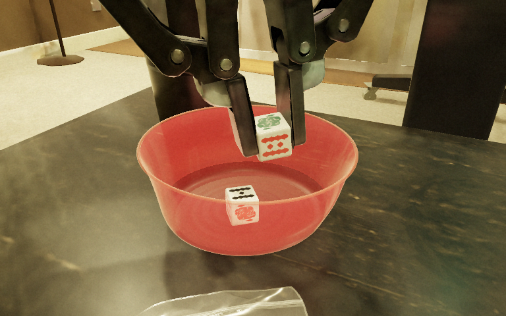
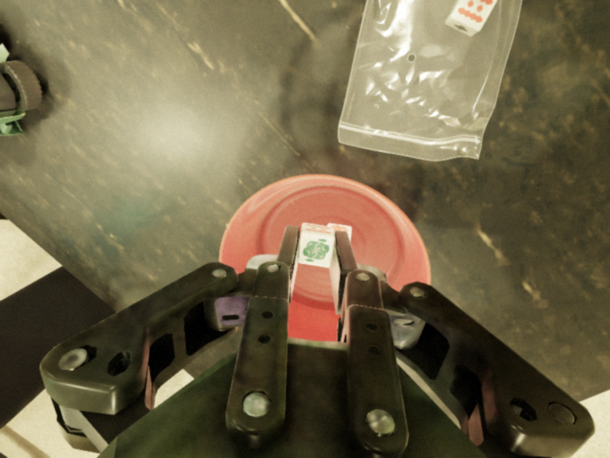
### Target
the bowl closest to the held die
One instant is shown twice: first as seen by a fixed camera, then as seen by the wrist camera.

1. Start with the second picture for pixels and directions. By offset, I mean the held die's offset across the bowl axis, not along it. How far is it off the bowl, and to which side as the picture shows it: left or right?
8 mm to the left
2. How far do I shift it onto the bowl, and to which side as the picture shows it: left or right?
8 mm to the right
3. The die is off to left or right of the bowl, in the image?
Left
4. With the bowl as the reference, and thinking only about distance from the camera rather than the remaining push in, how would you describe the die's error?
Closer to the camera than the target
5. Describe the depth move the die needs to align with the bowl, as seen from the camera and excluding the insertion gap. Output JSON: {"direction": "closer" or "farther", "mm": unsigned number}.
{"direction": "farther", "mm": 27}
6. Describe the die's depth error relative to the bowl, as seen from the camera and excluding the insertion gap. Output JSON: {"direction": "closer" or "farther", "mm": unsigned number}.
{"direction": "closer", "mm": 27}
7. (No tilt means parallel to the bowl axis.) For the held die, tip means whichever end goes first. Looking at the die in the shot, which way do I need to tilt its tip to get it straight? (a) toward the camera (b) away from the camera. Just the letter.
a
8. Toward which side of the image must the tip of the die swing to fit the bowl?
Right
